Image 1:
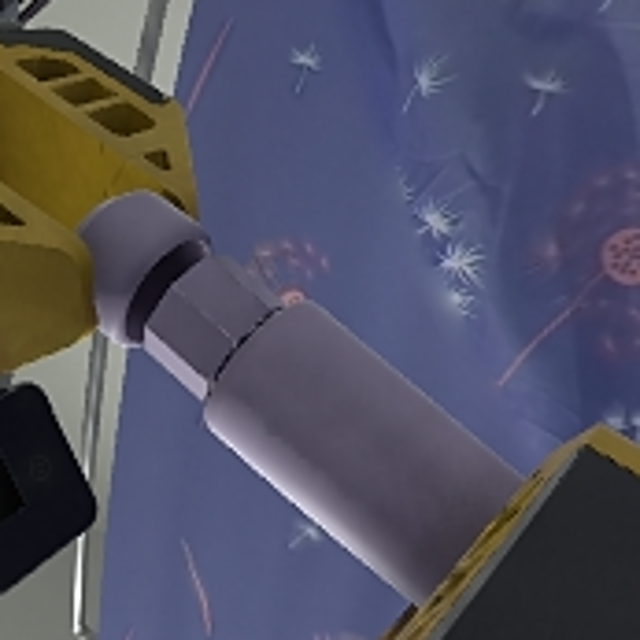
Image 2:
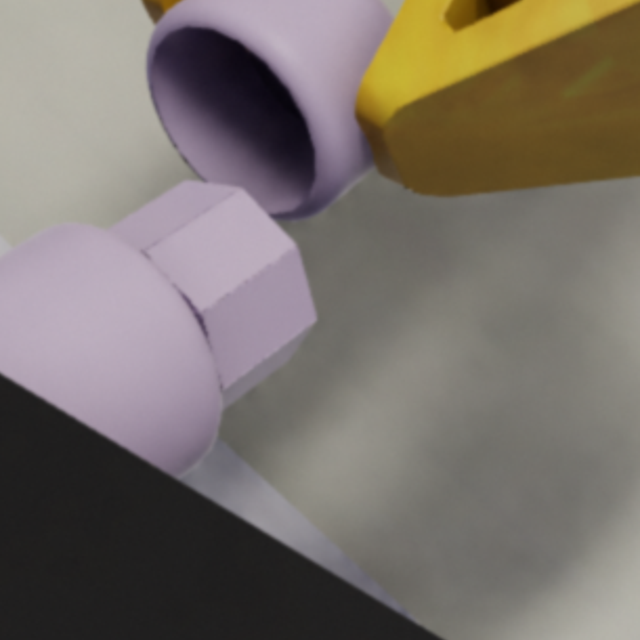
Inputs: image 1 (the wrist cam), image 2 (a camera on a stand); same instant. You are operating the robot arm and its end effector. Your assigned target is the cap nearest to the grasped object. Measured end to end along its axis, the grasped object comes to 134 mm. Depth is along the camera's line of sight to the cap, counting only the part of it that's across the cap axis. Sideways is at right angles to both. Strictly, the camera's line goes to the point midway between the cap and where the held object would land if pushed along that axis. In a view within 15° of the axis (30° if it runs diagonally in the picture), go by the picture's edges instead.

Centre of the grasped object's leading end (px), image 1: [186, 301]
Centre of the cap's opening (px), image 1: [168, 291]
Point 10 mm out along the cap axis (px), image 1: [217, 329]
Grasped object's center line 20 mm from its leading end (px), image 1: [296, 397]
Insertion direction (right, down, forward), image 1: [-0.80, -0.58, 0.14]
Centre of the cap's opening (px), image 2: [231, 121]
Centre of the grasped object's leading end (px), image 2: [237, 269]
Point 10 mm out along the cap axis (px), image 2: [151, 182]
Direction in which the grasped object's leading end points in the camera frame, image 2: [0.71, -0.36, 0.60]
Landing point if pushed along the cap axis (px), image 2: [298, 218]
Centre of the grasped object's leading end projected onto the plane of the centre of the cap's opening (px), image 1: [145, 270]
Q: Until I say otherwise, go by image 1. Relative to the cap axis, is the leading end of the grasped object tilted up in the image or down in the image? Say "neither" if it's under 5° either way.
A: neither
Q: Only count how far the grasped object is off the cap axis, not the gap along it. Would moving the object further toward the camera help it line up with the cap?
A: No
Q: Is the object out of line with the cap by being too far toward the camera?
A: Yes
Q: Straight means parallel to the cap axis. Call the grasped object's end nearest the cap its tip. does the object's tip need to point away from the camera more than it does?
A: yes
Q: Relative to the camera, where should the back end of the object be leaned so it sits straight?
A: Toward the camera
